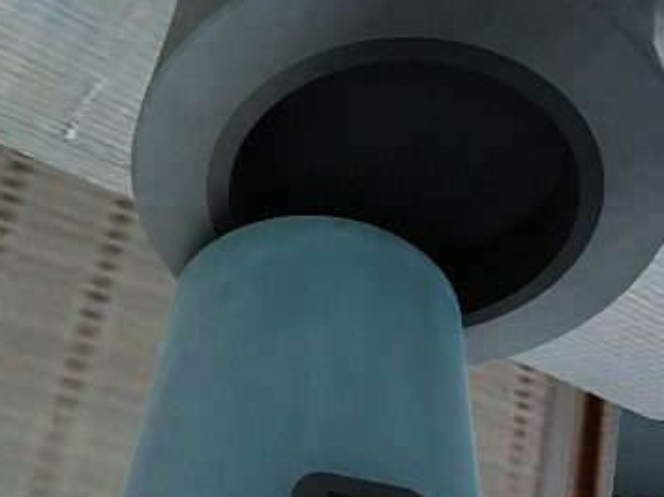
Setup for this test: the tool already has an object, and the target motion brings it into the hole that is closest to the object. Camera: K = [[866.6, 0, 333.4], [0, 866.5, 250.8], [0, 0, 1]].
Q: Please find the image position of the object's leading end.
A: x=316, y=314
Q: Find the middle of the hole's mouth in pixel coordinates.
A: x=402, y=210
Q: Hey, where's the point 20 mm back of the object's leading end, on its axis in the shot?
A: x=311, y=381
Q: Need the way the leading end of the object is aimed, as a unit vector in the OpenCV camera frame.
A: [0.04, -0.70, 0.72]
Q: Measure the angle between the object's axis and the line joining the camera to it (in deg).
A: 48°
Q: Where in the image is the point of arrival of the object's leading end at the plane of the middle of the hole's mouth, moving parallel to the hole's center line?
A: x=316, y=308
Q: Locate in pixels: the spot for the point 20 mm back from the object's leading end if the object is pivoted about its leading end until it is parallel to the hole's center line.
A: x=310, y=382
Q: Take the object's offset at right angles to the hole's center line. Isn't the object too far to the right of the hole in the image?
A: No
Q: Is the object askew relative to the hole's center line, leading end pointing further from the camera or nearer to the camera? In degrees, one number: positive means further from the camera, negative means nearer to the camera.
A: +1
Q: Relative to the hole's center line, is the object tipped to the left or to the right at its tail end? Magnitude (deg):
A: right, 1°
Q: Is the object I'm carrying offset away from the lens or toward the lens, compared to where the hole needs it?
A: It's offset away from the lens.
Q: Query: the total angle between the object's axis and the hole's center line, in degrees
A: 1°
